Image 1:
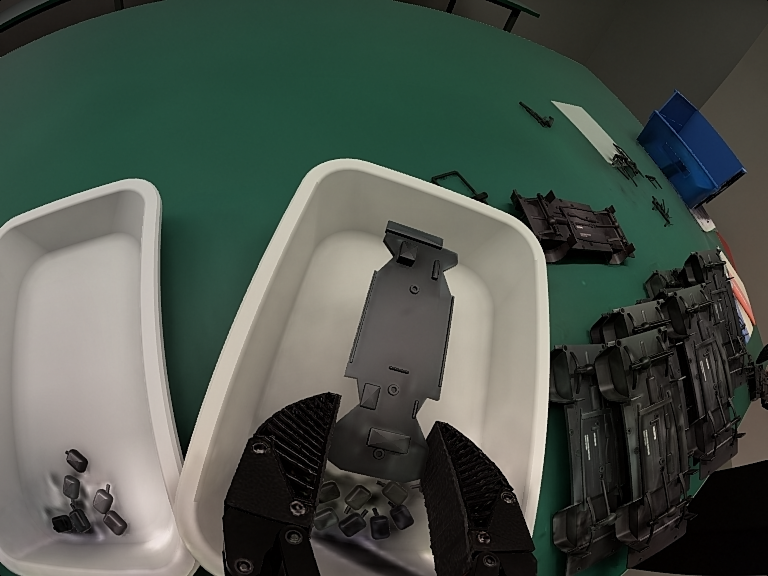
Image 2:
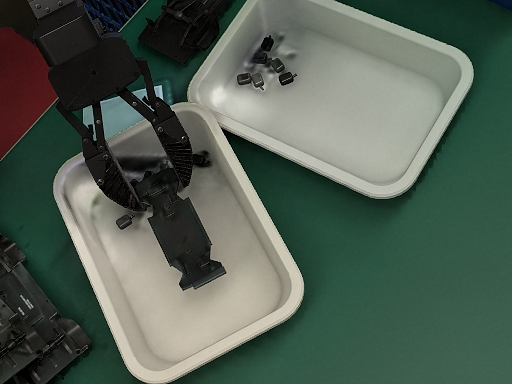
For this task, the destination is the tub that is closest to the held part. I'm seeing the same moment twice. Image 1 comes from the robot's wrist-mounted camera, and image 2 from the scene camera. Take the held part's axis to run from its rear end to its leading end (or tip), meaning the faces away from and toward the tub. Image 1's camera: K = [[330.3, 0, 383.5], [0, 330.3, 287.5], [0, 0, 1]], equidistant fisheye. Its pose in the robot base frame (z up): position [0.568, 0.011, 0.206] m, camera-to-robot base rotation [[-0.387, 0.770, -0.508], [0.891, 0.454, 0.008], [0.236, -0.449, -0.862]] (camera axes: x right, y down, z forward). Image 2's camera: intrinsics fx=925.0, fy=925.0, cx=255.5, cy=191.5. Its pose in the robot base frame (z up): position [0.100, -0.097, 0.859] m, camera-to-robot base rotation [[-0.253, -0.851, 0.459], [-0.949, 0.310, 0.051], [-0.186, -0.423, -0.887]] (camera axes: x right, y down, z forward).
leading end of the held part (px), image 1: (402, 341)
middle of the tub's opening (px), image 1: (410, 360)
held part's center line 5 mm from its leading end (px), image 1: (405, 338)
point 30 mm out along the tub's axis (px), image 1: (431, 343)
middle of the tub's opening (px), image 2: (171, 232)
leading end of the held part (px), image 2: (178, 229)
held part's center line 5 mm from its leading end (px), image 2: (177, 226)
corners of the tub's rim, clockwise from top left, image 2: (54, 174), (194, 101), (302, 297), (144, 381)
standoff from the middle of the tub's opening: 9 mm
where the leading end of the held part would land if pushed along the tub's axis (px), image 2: (180, 232)
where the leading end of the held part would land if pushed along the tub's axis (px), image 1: (397, 346)
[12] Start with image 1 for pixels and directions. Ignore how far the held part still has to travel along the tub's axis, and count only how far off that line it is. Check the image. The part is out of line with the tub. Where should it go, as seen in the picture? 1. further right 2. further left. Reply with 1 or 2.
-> 1
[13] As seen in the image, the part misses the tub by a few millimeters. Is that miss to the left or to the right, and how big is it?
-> To the left, 7 mm
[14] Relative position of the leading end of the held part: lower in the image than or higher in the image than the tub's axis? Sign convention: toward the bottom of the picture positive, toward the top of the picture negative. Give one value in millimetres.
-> -7
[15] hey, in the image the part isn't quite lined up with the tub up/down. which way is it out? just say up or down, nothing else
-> up
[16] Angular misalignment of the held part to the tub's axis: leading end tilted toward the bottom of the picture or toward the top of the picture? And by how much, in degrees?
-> 0°
